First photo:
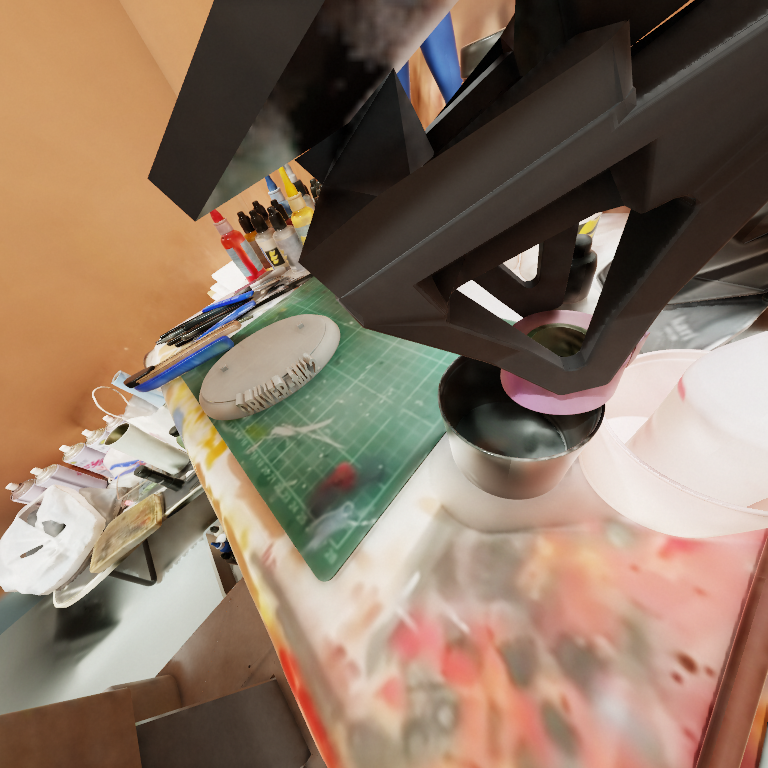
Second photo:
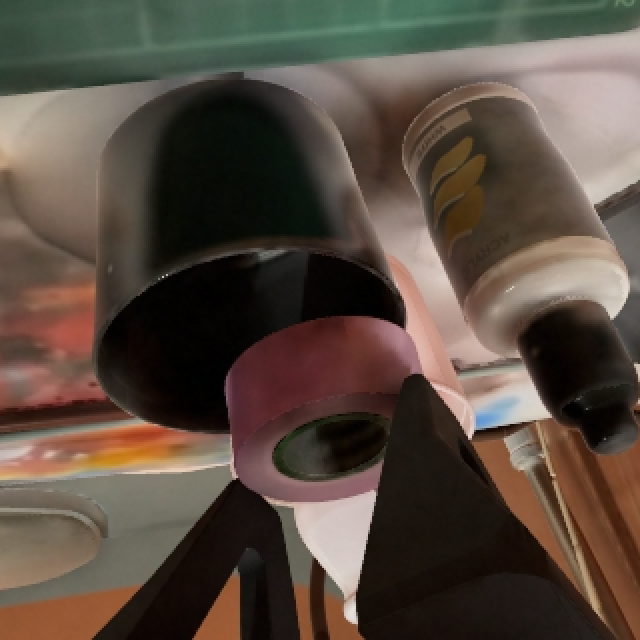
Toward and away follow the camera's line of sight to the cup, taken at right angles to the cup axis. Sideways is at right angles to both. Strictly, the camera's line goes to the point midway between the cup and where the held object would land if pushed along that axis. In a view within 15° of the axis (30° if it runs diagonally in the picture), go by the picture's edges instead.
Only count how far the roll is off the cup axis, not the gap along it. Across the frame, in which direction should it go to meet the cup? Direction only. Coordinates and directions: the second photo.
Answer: left
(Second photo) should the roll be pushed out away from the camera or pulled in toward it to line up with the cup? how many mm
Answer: pulled in toward the camera, 11.8 mm
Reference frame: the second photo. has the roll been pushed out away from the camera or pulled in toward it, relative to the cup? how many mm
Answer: pushed out away from the camera, 11.8 mm
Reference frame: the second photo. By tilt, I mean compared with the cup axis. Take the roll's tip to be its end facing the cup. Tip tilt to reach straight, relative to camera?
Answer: 2° toward the camera.
